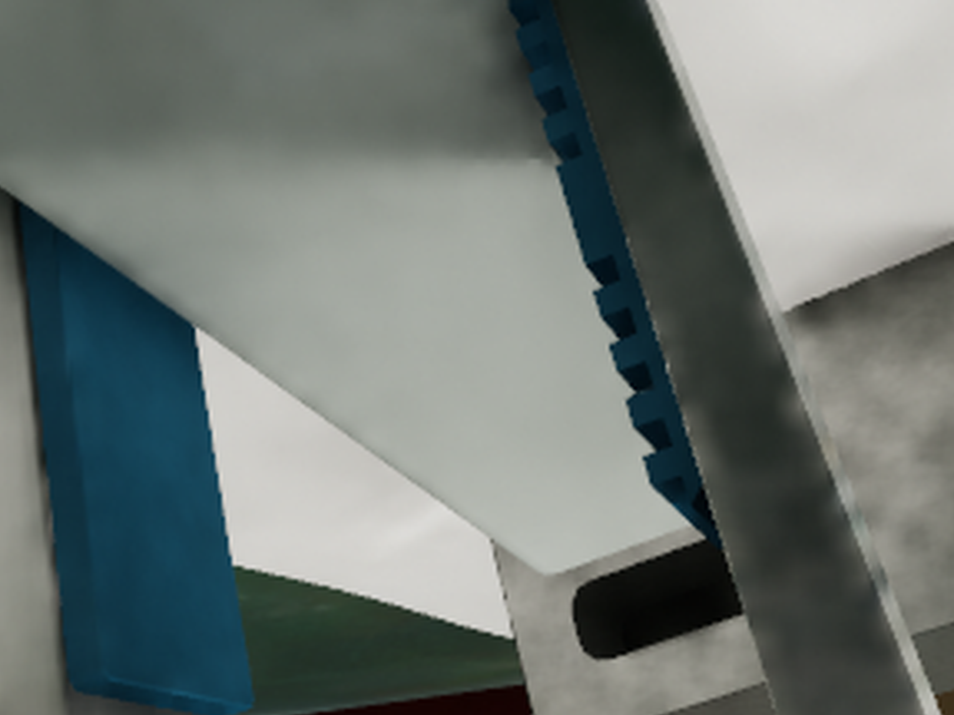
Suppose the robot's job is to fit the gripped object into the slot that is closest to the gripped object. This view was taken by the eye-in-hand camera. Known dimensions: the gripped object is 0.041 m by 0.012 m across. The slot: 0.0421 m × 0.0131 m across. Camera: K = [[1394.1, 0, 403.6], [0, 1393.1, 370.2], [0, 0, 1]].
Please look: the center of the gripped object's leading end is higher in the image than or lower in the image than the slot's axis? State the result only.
Higher
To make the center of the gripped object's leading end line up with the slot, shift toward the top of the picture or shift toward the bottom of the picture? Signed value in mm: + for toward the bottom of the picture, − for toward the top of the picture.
8.3
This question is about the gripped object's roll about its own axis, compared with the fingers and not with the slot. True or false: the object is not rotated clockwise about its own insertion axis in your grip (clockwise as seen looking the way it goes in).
True
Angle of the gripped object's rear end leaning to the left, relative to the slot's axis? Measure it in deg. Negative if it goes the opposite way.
-4
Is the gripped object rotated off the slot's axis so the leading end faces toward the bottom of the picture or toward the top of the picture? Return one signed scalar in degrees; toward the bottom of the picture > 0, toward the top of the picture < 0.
2
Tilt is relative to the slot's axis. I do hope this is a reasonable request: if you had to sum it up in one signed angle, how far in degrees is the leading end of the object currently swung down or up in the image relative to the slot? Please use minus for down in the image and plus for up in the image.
-2°
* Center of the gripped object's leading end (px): (652, 496)
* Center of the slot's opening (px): (698, 584)
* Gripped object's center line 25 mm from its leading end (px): (597, 438)
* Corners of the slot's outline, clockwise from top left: (565, 589), (817, 498), (846, 579), (585, 668)
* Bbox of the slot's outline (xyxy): [565, 498, 846, 668]
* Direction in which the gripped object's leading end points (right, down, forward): [0.43, 0.37, 0.82]
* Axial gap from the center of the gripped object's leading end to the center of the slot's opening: 21.0 mm
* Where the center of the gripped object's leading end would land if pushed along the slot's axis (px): (698, 531)
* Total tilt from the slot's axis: 4°
